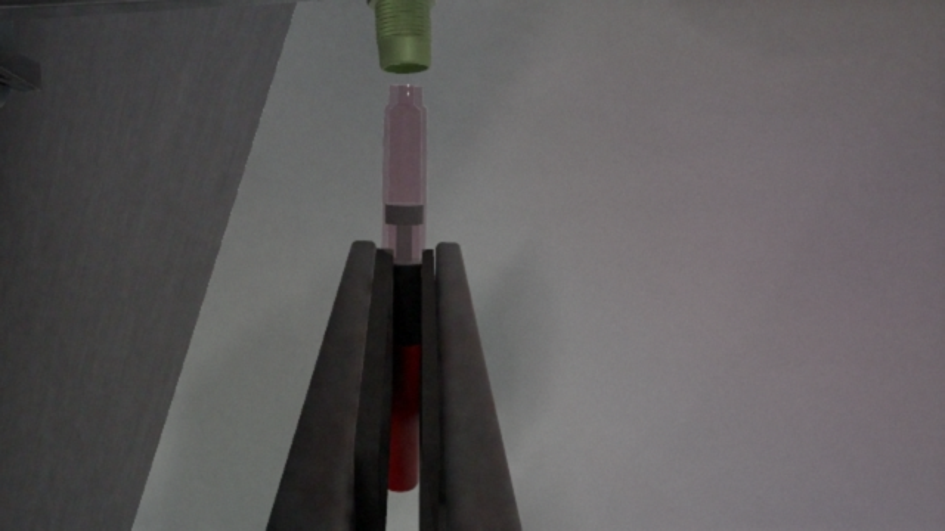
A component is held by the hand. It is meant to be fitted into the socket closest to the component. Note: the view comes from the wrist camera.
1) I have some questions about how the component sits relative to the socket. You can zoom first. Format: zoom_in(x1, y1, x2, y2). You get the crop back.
zoom_in(300, 40, 520, 260)
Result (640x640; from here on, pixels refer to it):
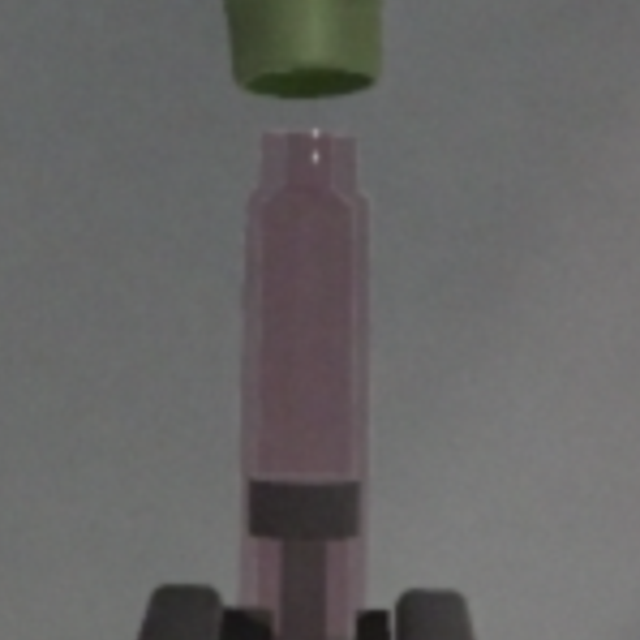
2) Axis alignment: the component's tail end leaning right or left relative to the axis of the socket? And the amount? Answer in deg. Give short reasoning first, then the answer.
Leading end at [309, 133]
20 mm back along its center line: [305, 482]
If it were straight, that would be at [330, 483]
The difference has a component of 25.4 px left
At about 17.3 px/mm, that's 25.4 / 17.3 = 1.5 mm
Its tail end leans asin(1.5 / 20) = 4° that way, so its leading end points right
Answer: 4 degrees left
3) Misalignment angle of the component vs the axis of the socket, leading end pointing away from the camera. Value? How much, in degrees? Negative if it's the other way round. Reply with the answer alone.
-8
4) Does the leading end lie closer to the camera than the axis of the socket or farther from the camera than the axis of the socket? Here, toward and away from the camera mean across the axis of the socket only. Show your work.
Leading end at [309, 133], socket at [309, 83]
Gap along the axis ≈ 2.1 mm
Pushed straight in, it lands at [307, 95]
Its miss has a component of 11.5 px farther from the camera
Scale that way ≈ 3.81 px/mm
Offset = 11.5 / 3.81 = 3.0 mm
Answer: farther
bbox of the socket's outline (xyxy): [244, 69, 373, 97]
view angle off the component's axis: 87 degrees
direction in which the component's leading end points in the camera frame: [0.03, -0.98, -0.17]
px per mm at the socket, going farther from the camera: 3.9
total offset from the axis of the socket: 3.0 mm
